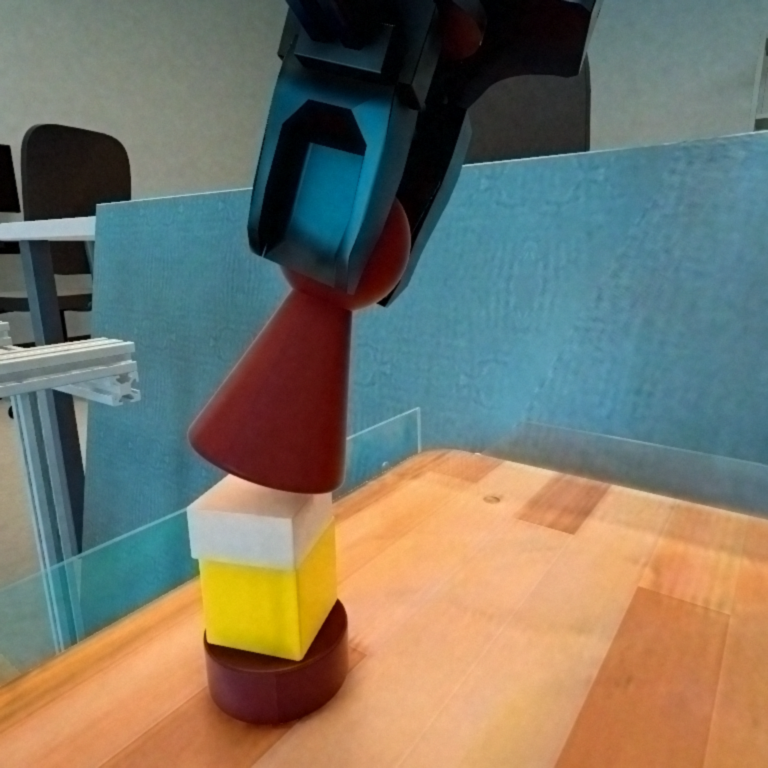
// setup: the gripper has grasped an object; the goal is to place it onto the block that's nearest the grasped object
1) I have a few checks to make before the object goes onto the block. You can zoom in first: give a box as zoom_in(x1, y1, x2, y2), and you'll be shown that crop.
zoom_in(100, 210, 510, 620)
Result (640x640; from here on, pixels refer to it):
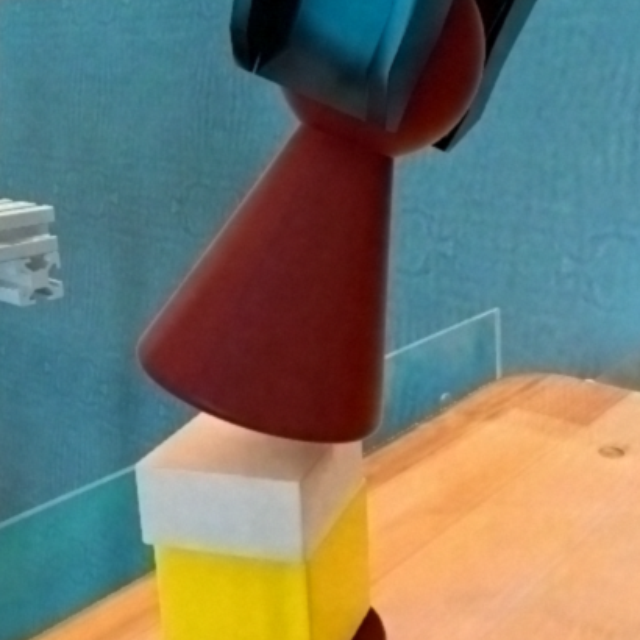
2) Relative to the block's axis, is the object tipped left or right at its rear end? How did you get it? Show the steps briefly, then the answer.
Lower end at (260,388)
30 mm back along its center line: (324,209)
If it were straight, that would be at (248,199)
The difference has a component of 76.2 px right
At about 6.73 px/mm, that's 76.2 / 6.73 = 11.3 mm
Its rear end leans asin(11.3 / 30) = 22° that way, so its lower end points left
Answer: right
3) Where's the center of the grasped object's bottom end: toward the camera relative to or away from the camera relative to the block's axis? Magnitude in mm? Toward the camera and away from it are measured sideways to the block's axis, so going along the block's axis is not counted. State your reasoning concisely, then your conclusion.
Lower end at (260,388), block at (254,435)
Gap along the axis ≈ 11.6 mm
Pushed straight on, it lands at (265,456)
Its miss has a component of 22.4 px toward the camera
Scale that way ≈ 2.56 px/mm
Offset = 22.4 / 2.56 = 8.8 mm
Answer: 8.8 mm toward
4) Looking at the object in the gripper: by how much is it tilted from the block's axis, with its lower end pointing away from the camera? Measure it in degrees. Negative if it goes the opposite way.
-1
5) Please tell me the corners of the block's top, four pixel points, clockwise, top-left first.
(131,464), (218,397), (362,409), (300,483)
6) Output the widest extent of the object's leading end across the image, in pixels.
255
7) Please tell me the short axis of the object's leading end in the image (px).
82
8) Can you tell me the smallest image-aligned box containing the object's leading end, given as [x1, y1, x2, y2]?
[133, 338, 378, 447]
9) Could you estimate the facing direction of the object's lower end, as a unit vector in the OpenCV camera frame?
[-0.35, 0.93, 0.13]
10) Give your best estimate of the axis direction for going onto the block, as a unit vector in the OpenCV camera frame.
[0.01, 0.97, 0.24]
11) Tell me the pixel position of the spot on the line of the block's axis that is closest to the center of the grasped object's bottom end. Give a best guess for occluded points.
(250,370)
